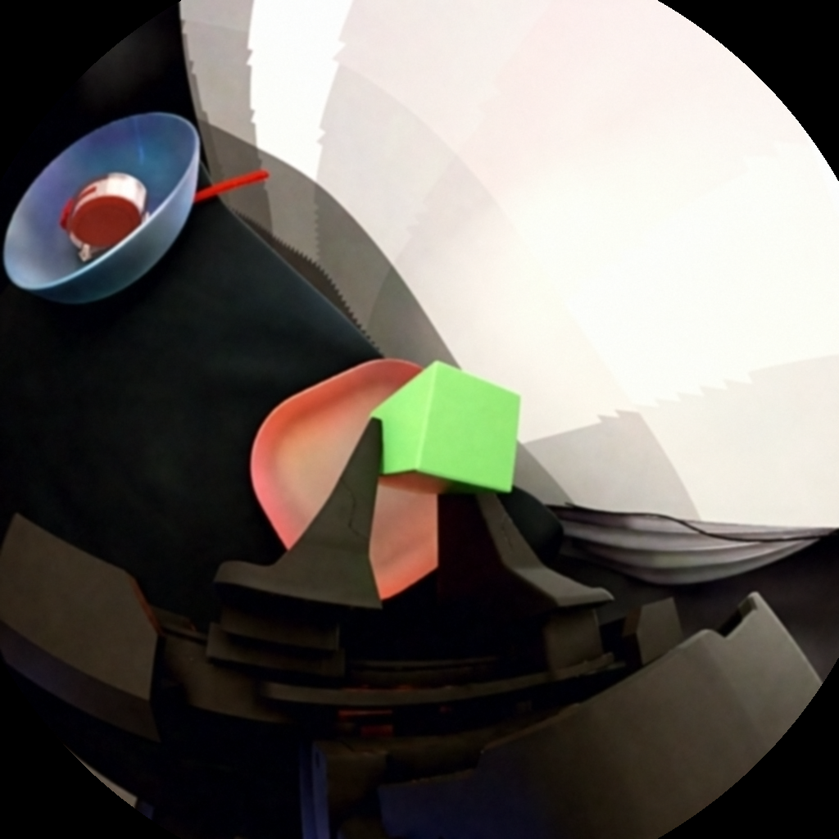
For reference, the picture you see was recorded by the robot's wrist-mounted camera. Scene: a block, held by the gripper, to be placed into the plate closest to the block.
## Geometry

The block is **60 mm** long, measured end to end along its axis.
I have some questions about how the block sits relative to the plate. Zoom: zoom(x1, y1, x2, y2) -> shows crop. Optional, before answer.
zoom(100, 230, 590, 720)
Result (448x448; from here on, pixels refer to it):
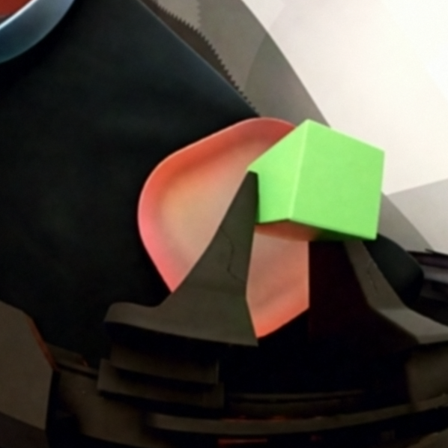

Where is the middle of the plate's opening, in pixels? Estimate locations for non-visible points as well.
(256, 230)

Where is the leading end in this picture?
(270, 204)

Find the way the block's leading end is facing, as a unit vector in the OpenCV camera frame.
[-0.41, 0.20, 0.89]

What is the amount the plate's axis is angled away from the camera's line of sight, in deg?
15

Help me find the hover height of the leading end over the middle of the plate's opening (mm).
55.5

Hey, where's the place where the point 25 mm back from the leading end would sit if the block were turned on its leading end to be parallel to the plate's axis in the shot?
(289, 202)

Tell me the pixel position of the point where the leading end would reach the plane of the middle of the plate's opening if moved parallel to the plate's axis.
(243, 206)

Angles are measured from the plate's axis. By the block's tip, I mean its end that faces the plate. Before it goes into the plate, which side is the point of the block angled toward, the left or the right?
It's angled toward the left.

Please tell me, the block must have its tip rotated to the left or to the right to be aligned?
To the right.

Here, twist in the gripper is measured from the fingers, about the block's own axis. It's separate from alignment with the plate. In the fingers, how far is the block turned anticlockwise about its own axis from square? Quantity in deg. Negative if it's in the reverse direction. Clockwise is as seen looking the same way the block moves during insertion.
0

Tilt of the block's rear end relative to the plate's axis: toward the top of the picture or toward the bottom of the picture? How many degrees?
5° up

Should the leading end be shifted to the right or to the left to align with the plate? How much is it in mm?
8.6 mm right

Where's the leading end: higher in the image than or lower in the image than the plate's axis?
Higher
